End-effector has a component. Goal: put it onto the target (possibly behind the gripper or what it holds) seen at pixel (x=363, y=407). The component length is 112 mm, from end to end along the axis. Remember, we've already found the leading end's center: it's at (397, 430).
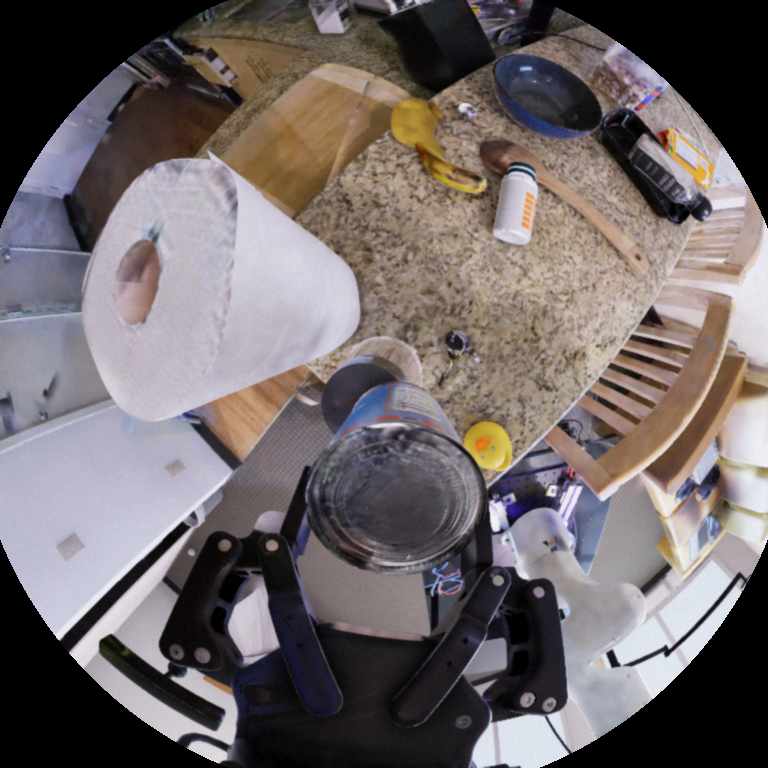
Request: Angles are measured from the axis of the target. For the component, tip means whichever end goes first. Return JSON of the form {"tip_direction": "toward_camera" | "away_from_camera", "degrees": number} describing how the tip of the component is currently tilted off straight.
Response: {"tip_direction": "away_from_camera", "degrees": 5}
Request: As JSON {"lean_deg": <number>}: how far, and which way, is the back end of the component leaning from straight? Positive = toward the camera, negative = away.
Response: {"lean_deg": 5}
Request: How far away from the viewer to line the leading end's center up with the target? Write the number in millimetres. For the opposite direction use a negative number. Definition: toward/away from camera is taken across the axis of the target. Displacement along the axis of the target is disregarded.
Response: -2.2
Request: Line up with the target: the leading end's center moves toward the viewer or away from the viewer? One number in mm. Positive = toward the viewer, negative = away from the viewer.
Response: 2.2
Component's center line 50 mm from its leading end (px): (396, 454)
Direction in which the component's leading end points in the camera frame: [0.05, -0.14, 0.99]
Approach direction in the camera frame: [0.11, -0.21, 0.97]
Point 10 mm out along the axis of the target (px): (360, 411)
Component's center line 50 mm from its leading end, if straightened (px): (392, 459)
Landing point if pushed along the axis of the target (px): (398, 424)
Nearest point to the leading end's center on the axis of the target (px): (359, 412)
